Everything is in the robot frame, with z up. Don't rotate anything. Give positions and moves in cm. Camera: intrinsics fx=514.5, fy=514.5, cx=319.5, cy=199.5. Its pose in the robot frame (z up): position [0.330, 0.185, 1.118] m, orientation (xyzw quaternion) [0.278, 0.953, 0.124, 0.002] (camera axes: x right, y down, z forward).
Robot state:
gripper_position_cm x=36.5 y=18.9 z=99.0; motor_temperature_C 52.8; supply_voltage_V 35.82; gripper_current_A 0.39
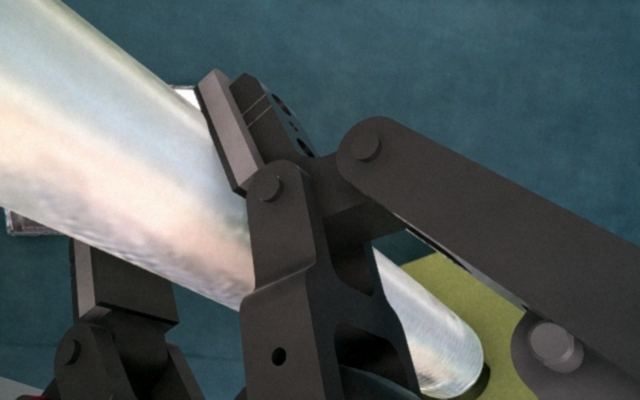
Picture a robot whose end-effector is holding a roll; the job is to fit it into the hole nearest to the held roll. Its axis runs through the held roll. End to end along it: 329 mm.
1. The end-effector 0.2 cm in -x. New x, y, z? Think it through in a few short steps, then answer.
Now at x=36.5 y=18.9 z=99.0
Move by x=-0.2 y=0.0 z=0.0
x: 36.5 - 0.2 = 36.3
y: 18.9 + 0.0 = 18.9
z: 99.0 + 0.0 = 99.0
Answer: x=36.3 y=18.9 z=99.0
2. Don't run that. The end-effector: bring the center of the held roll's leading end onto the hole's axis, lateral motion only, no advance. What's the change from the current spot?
x=0.1 y=0.1 z=0.1
